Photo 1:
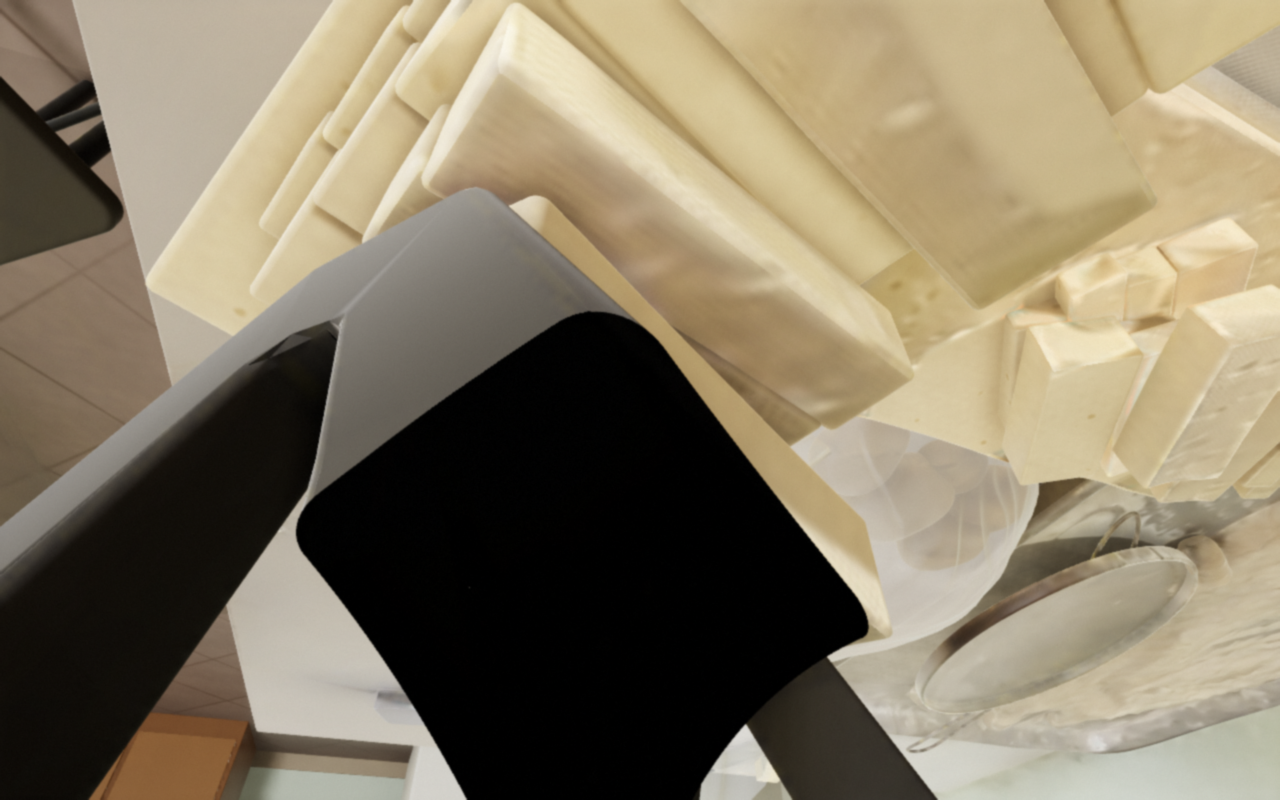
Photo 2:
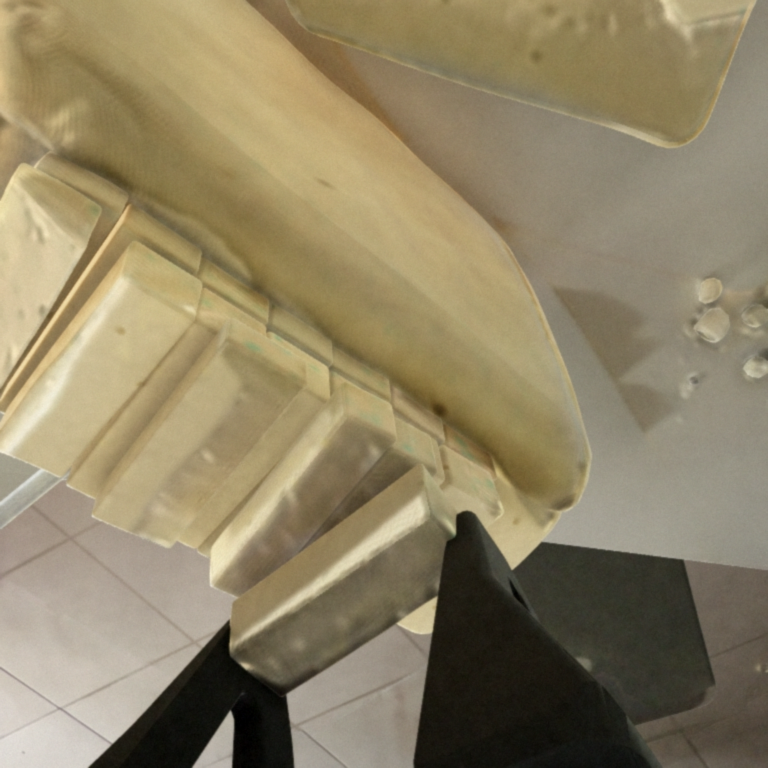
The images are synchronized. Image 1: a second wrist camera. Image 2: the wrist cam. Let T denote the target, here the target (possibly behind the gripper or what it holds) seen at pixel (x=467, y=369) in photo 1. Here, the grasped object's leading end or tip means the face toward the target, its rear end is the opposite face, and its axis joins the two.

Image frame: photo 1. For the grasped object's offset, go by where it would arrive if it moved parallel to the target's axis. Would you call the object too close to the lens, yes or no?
Yes

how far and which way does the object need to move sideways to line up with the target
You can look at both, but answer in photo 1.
20 mm left

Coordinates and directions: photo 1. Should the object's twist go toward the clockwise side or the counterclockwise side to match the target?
counterclockwise

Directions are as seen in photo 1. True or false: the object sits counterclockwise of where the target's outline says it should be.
False.
